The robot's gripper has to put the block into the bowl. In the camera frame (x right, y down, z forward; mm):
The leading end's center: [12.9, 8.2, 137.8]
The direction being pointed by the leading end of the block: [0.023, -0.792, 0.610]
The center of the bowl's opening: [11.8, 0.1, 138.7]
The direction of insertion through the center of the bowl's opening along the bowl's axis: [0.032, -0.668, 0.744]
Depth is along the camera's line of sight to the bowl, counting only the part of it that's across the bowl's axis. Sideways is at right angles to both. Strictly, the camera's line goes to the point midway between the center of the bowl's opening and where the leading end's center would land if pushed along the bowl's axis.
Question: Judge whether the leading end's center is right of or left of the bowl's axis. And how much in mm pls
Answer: 0.8 mm right

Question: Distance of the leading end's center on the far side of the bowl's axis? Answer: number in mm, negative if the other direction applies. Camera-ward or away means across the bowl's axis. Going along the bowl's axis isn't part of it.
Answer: 5.6

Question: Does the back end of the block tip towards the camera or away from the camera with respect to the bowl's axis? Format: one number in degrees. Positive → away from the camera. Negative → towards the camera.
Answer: 10

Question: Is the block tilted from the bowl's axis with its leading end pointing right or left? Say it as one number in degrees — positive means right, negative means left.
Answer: 0
